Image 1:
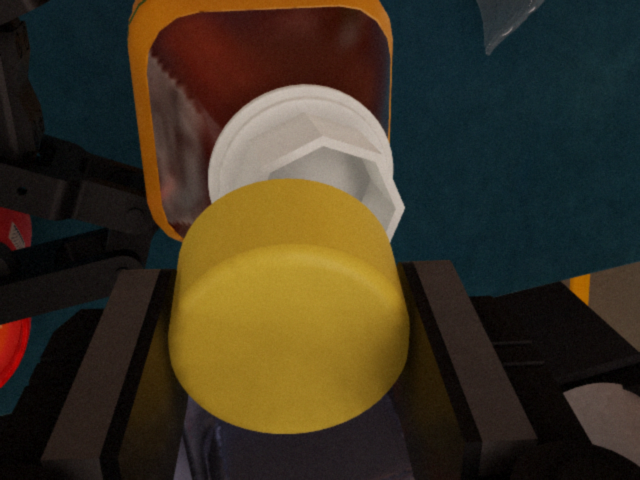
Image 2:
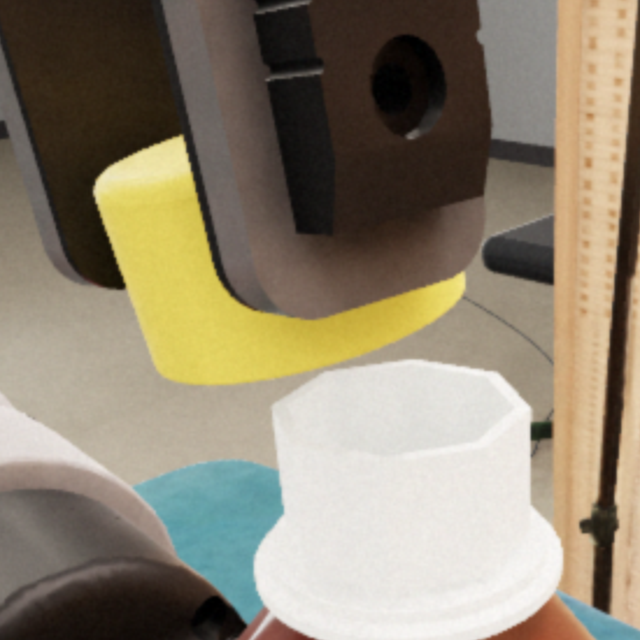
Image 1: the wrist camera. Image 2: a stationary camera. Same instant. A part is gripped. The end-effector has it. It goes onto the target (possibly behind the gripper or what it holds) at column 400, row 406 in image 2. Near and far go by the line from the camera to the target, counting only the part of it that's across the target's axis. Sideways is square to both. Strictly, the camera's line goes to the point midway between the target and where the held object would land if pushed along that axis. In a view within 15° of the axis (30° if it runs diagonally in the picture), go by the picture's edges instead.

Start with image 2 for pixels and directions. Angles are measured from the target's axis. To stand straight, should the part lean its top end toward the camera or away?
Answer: toward

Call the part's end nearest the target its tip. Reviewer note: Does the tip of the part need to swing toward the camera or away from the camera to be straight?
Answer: The tip needs to swing 3° away from the camera.

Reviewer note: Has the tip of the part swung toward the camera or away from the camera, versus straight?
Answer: The tip has swung 3° toward the camera.

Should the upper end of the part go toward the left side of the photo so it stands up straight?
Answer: No

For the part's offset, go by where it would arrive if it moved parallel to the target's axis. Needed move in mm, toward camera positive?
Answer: 3.6 mm

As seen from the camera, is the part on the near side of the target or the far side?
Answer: far

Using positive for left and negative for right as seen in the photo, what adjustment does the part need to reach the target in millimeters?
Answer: -8.1 mm

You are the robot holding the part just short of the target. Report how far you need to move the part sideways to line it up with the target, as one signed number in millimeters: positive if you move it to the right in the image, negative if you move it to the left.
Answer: +8.1 mm
